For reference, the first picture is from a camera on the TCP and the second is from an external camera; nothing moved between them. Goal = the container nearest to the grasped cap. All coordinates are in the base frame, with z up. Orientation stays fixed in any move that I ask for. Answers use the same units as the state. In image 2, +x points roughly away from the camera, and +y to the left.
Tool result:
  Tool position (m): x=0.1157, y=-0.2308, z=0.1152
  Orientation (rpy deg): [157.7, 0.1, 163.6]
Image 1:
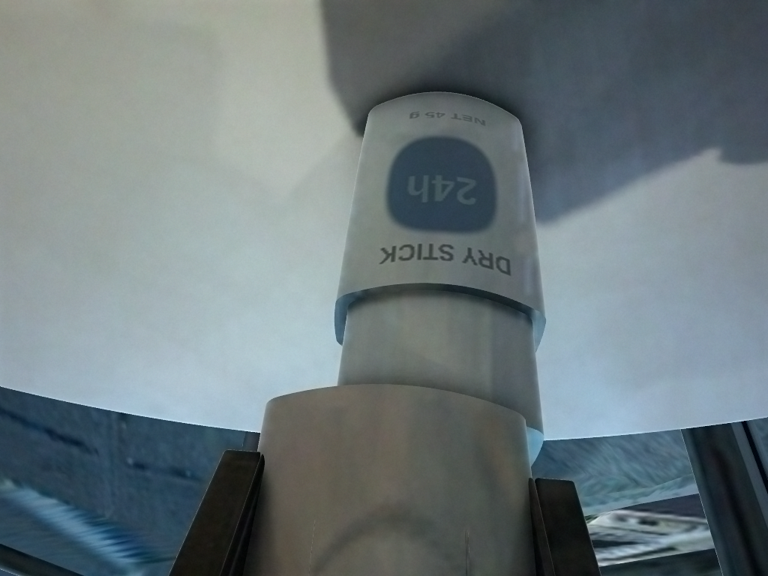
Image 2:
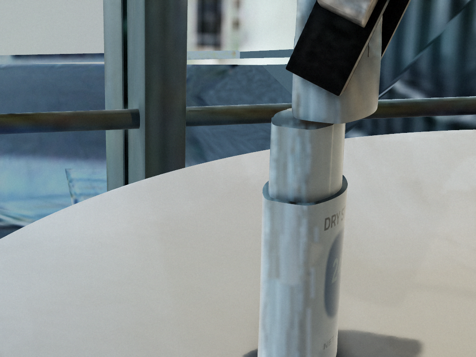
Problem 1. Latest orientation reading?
[157.7, 0.1, 163.6]
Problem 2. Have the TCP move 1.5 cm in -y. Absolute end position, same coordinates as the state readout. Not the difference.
x=0.1157, y=-0.2458, z=0.1152
